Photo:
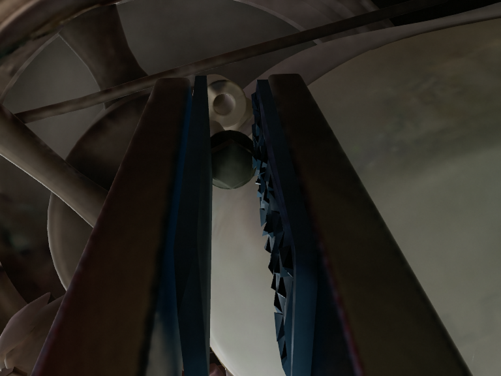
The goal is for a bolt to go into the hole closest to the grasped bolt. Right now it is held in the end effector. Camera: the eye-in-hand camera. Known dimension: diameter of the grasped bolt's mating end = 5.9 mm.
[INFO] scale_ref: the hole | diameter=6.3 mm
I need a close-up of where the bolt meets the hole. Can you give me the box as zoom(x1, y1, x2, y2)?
zoom(160, 80, 260, 180)
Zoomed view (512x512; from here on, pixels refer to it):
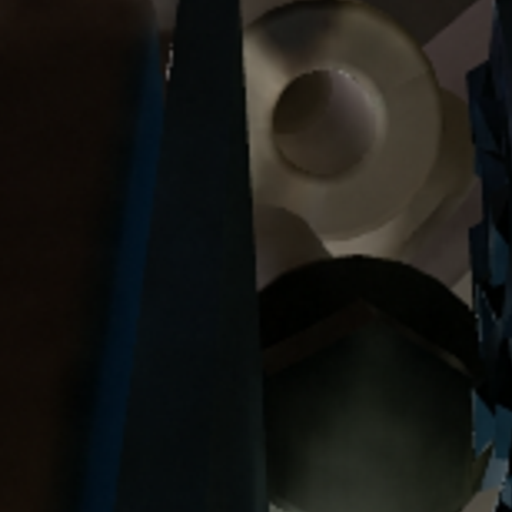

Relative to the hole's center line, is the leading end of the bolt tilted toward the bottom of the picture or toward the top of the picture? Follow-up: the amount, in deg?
0.3° down

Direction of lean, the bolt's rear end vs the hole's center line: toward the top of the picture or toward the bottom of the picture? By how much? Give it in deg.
0.3° up

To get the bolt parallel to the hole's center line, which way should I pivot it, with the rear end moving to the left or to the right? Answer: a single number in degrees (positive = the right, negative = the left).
0.2

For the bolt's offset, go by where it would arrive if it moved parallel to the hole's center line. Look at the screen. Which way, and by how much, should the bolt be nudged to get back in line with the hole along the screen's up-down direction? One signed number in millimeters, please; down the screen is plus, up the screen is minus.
-3 mm

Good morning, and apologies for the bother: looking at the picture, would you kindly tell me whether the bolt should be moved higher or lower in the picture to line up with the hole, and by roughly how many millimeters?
Higher, by 3 mm

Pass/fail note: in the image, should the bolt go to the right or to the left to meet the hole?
To the right

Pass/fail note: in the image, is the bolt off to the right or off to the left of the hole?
Off to the left
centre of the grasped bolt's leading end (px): [263, 260]
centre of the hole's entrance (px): [325, 123]
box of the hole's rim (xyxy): [273, 69, 377, 175]
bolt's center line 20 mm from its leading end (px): [309, 336]
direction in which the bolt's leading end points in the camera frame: [-0.17, -0.28, 0.95]
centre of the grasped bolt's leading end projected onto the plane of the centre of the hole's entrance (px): [217, 182]
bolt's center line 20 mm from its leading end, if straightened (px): [310, 338]
